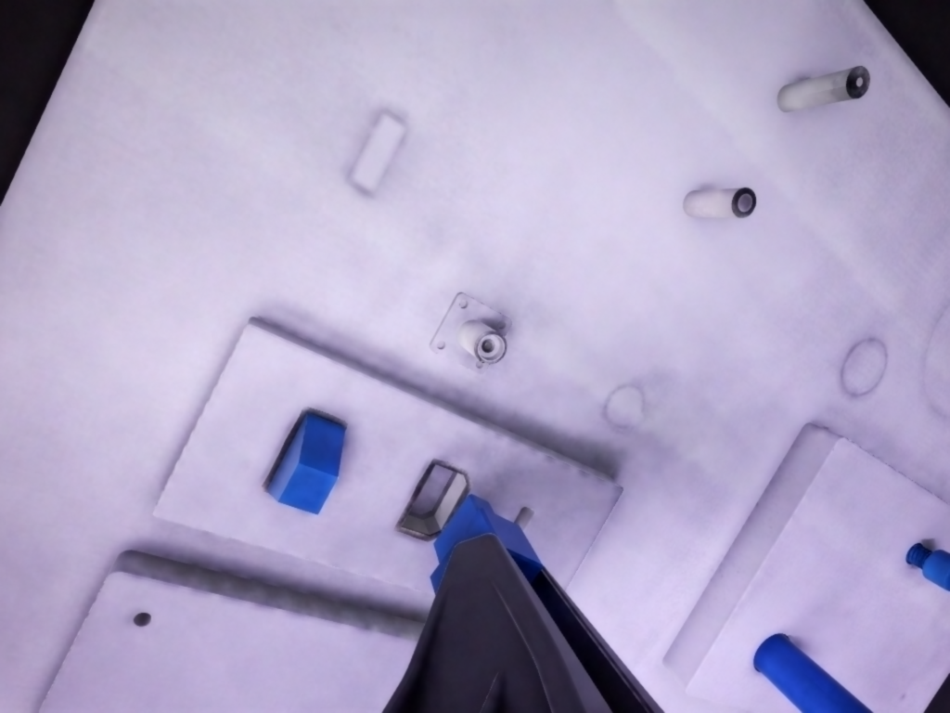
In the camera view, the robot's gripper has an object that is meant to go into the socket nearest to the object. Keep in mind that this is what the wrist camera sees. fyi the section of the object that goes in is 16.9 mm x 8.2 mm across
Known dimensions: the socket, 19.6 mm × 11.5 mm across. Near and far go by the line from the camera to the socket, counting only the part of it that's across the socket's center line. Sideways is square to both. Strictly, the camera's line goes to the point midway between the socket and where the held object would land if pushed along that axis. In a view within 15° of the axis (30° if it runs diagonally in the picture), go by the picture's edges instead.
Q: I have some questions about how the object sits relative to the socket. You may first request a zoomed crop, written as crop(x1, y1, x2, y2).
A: crop(360, 420, 520, 580)
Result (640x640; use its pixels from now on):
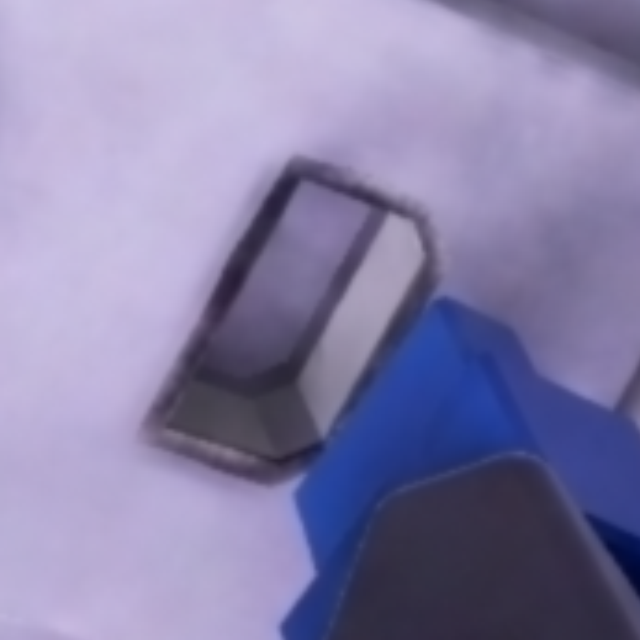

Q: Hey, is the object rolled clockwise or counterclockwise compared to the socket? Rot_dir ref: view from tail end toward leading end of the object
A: clockwise

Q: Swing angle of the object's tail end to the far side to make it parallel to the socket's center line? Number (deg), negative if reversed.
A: -1

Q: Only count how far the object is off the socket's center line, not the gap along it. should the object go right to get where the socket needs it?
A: no

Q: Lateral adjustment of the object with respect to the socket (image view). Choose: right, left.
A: Left

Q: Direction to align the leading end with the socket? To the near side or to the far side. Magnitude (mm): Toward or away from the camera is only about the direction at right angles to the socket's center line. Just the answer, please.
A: 2.6 mm to the near side

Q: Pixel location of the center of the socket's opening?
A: (305, 329)

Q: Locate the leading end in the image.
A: (413, 420)

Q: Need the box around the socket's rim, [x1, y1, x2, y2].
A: [170, 182, 422, 464]

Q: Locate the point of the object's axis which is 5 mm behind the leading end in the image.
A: (433, 468)

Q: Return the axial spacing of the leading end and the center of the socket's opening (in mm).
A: 11.2

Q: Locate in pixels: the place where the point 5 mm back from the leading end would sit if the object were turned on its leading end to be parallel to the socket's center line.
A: (437, 464)

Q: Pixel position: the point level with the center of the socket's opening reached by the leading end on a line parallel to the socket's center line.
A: (365, 332)
